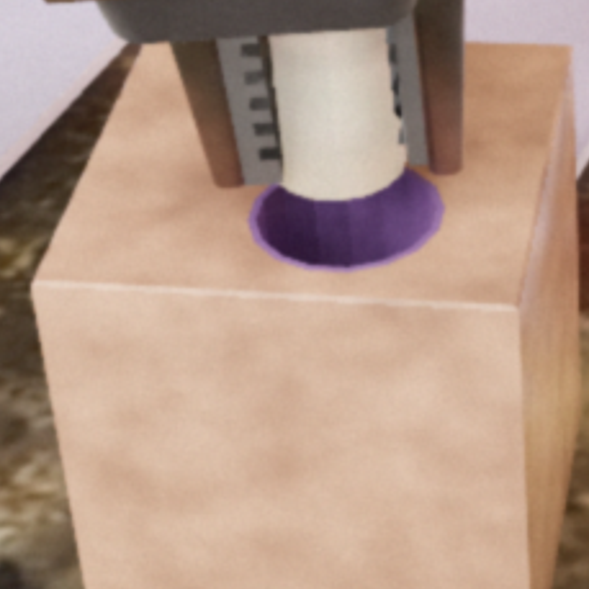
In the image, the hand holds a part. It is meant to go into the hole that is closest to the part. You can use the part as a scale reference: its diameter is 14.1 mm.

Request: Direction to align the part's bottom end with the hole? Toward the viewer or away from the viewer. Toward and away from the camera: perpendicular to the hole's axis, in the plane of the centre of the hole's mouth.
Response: toward
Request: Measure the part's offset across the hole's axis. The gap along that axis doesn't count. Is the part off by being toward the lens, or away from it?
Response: Away from the lens, 1.9 mm.
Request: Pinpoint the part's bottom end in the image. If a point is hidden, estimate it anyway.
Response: (338, 163)
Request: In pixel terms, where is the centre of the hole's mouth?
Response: (346, 213)
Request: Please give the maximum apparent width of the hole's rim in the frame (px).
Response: 178 px
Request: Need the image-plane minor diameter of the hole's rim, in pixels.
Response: 102 px
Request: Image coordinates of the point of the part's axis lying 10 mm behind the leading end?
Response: (331, 83)
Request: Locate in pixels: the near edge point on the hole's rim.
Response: (350, 267)
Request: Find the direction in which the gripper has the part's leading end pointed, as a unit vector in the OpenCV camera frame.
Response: [0.08, 0.82, 0.57]
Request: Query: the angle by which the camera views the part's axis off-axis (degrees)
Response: 57 deg
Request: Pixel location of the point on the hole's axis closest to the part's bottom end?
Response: (342, 173)
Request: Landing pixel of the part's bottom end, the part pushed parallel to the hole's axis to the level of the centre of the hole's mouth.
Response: (342, 203)
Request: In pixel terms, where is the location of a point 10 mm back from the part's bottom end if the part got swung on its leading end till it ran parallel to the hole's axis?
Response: (331, 84)
